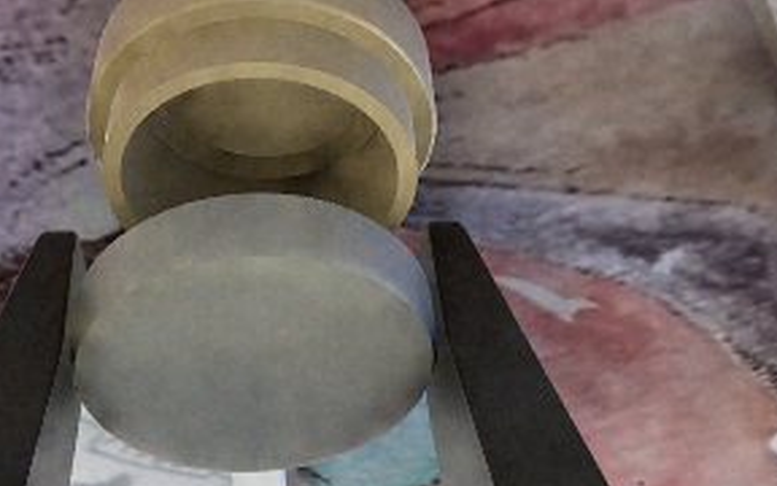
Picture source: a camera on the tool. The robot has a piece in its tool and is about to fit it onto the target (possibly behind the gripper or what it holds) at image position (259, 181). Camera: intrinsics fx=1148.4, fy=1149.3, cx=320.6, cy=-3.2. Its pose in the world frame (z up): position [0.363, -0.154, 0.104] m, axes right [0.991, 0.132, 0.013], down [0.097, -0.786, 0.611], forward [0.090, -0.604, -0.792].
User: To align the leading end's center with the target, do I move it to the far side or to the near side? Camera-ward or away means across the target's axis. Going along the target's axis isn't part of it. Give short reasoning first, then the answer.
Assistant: Leading end at (254, 312), target at (259, 181)
Gap along the axis ≈ 4.4 mm
Pushed straight on, it lands at (255, 280)
Its miss has a component of 98.5 px to the far side
Scale that way ≈ 6.02 px/mm
Offset = 98.5 / 6.02 = 16.4 mm
Final answer: Near side
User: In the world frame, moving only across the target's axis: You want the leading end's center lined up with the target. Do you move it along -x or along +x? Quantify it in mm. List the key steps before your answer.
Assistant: Move right ≈ 0.0 mm, along [1.00, 0.07, 0.00]
Move to the far side ≈ -16.4 mm, along [0.07, -1.00, 0.00]
x: 0.0 × 1.0 + -16.4 × 0.07 = -1.1 mm
Final answer: 1.1 mm -x
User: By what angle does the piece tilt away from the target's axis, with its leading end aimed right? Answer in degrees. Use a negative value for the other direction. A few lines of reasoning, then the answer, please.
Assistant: Leading end at (254, 312)
10 mm back along its center line: (256, 390)
If it were straight, that would be at (251, 390)
The difference has a component of 4.9 px right
At about 9.52 px/mm, that's 4.9 / 9.52 = 0.5 mm
Its back end leans asin(0.5 / 10) = 3° that way, so its leading end points left
Final answer: -3
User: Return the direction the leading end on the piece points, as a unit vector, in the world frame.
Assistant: [-0.05, -0.01, -1.00]
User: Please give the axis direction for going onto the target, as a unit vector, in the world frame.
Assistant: [0.00, 0.00, -1.00]
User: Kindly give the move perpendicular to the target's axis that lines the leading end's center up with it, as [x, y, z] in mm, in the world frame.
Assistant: [-1.2, 16.3, 0.0]
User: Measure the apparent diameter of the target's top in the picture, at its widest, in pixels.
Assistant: 318
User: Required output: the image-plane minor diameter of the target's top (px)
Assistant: 220
